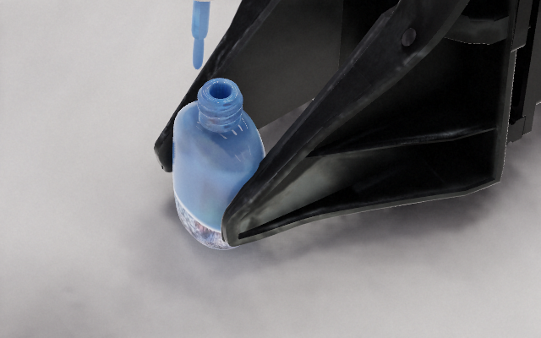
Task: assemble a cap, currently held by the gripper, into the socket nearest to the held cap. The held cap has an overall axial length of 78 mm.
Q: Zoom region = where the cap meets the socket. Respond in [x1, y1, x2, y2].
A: [110, 0, 270, 160]
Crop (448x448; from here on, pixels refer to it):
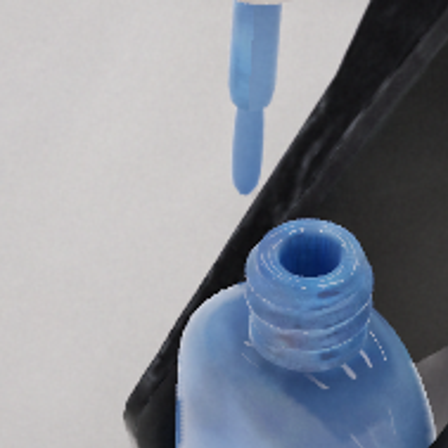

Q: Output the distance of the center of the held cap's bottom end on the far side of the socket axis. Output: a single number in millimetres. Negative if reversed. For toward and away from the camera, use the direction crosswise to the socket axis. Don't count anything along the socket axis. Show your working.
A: Leading end at [244, 190], socket at [309, 254]
Gap along the axis ≈ 1.9 mm
Pushed straight in, it lands at [244, 204]
Its miss has a component of 48.6 px further from the camera
Scale that way ≈ 6.75 px/mm
Offset = 48.6 / 6.75 = 7.2 mm
=> +7.2

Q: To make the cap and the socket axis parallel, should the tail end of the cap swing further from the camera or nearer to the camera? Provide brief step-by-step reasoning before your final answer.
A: Leading end at [244, 190]
20 mm back along its center line: [254, 49]
If it were straight, that would be at [245, 37]
The difference has a component of 10.9 px nearer to the camera
At about 6.68 px/mm, that's 10.9 / 6.68 = 1.6 mm
Its tail end leans asin(1.6 / 20) = 5° that way, so its leading end points further from the camera
=> Further

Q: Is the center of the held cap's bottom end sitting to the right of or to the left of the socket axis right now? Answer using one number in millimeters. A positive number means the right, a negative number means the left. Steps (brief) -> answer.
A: Leading end at [244, 190], socket at [309, 254]
Gap along the axis ≈ 1.9 mm
Pushed straight in, it lands at [244, 204]
Its miss has a component of 66.2 px to the left
Scale that way ≈ 10.03 px/mm
Offset = 66.2 / 10.03 = 6.6 mm
=> -6.6

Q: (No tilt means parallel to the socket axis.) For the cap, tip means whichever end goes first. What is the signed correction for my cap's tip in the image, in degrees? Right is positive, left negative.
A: 2°
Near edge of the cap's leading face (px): [244, 200]
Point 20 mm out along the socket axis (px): [312, 102]
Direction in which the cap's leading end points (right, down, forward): [-0.07, 0.65, 0.76]
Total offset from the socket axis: 9.8 mm
